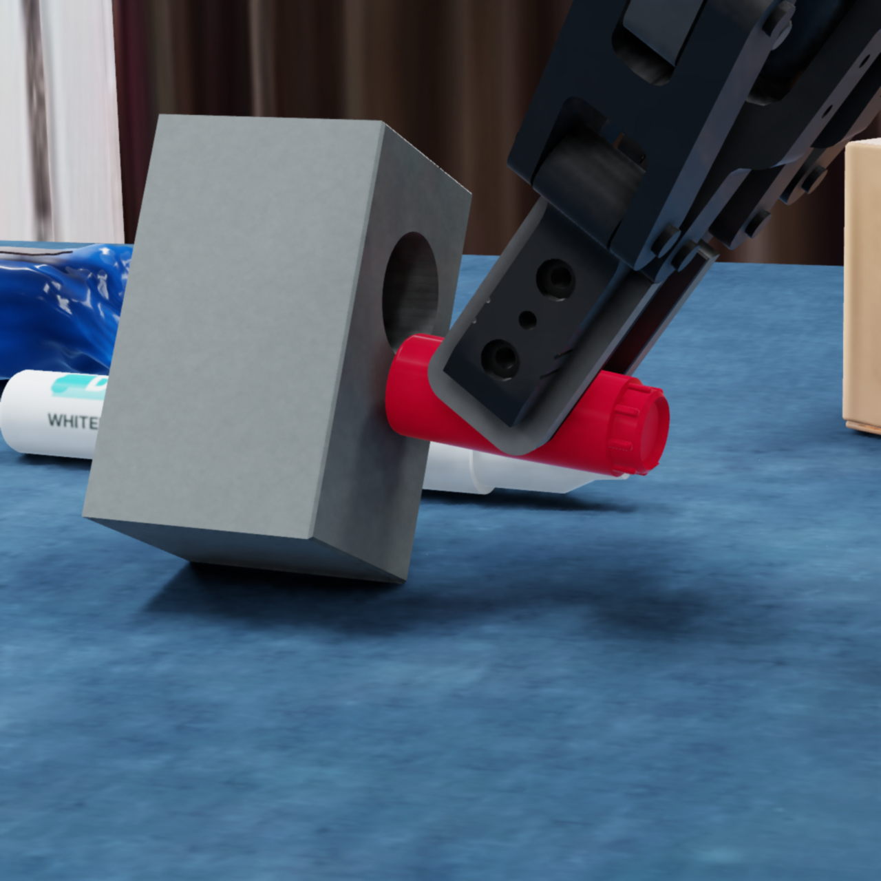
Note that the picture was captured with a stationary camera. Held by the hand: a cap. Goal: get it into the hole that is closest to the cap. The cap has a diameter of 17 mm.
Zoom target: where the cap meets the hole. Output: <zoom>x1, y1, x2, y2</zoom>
<zoom>230, 90, 720, 580</zoom>
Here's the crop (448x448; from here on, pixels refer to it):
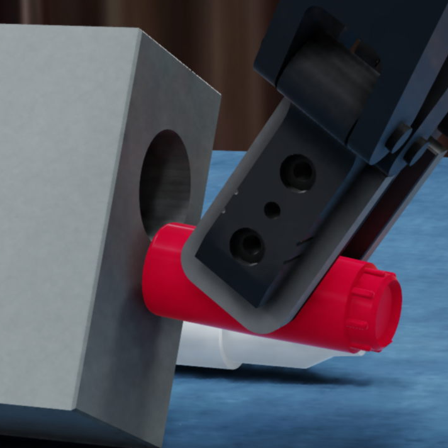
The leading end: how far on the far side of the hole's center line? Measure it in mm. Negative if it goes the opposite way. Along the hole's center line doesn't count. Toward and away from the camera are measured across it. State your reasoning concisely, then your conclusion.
Leading end at (163, 268), hole at (165, 188)
Gap along the axis ≈ 3.1 mm
Pushed straight in, it lands at (147, 267)
Its miss has a component of 12.3 px closer to the camera
Scale that way ≈ 2.41 px/mm
Offset = 12.3 / 2.41 = 5.1 mm
So: -5.1
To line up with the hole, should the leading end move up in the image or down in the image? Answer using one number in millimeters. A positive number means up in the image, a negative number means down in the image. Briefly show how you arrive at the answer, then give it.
Leading end at (163, 268), hole at (165, 188)
Gap along the axis ≈ 3.1 mm
Pushed straight in, it lands at (147, 267)
Its miss has a component of 79.8 px down in the image
Scale that way ≈ 5.54 px/mm
Offset = 79.8 / 5.54 = 14.4 mm
So: 14.4
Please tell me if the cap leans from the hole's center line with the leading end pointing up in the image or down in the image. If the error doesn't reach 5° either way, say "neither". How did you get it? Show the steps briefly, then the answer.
Leading end at (163, 268)
30 mm back along its center line: (316, 298)
If it were straight, that would be at (318, 279)
The difference has a component of 19.5 px down in the image
At about 5.74 px/mm, that's 19.5 / 5.74 = 3.4 mm
Its tail end leans asin(3.4 / 30) = 7° that way, so its leading end points up in the image
So: up
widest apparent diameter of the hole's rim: 118 px
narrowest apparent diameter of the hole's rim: 51 px
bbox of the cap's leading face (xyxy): [141, 221, 184, 314]
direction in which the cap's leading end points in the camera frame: [-0.89, -0.19, 0.41]
